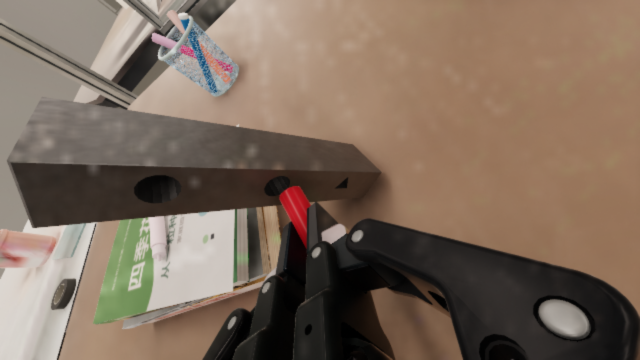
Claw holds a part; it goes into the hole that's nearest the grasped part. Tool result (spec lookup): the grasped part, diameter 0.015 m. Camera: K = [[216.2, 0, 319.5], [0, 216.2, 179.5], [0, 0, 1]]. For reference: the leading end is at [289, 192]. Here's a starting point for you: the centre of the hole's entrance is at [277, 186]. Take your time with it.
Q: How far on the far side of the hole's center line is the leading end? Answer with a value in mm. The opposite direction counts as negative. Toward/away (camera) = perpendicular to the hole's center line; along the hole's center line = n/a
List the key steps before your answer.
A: Leading end at [289, 192], hole at [277, 186]
Gap along the axis ≈ 6.5 mm
Pushed straight in, it lands at [285, 185]
Its miss has a component of 3.1 px away from the camera
Scale that way ≈ 0.99 px/mm
Offset = 3.1 / 0.99 = 3.1 mm
Final answer: 3.1
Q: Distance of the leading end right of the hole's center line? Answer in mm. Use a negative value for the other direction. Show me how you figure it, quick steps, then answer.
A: Leading end at [289, 192], hole at [277, 186]
Gap along the axis ≈ 6.5 mm
Pushed straight in, it lands at [285, 185]
Its miss has a component of 7.3 px right
Scale that way ≈ 1.58 px/mm
Offset = 7.3 / 1.58 = 4.6 mm
Final answer: 4.6
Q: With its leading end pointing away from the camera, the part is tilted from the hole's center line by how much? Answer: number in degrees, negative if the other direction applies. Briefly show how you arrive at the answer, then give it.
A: Leading end at [289, 192]
20 mm back along its center line: [304, 218]
If it were straight, that would be at [303, 216]
The difference has a component of 3.3 px away from the camera
At about 0.83 px/mm, that's 3.3 / 0.83 = 4.0 mm
Its tail end leans asin(4.0 / 20) = 12° that way, so its leading end points towards the camera
Final answer: -12
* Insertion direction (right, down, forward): [-0.49, -0.66, 0.57]
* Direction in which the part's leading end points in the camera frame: [-0.50, -0.77, 0.40]
